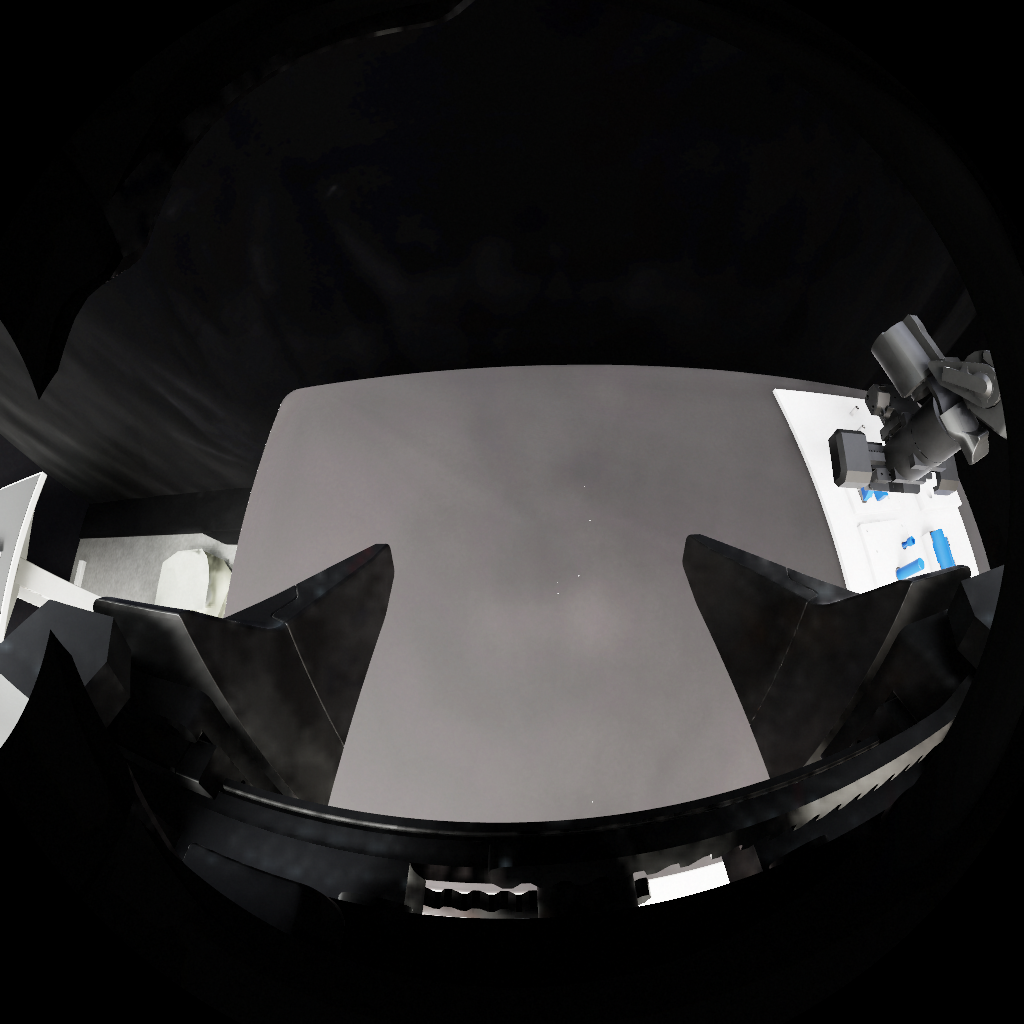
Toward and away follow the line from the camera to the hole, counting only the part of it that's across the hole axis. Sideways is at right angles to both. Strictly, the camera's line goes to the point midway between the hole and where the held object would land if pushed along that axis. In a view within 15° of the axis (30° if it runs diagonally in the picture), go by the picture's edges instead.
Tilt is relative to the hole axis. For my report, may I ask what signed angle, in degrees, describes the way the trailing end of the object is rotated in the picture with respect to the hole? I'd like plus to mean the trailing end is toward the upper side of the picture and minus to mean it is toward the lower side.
+10°

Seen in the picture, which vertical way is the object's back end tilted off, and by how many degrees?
Up, 10°

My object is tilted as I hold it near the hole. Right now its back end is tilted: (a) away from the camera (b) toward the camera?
b

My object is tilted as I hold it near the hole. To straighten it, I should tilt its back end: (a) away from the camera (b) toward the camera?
a

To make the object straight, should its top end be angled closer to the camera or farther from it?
It should be angled farther from the camera.
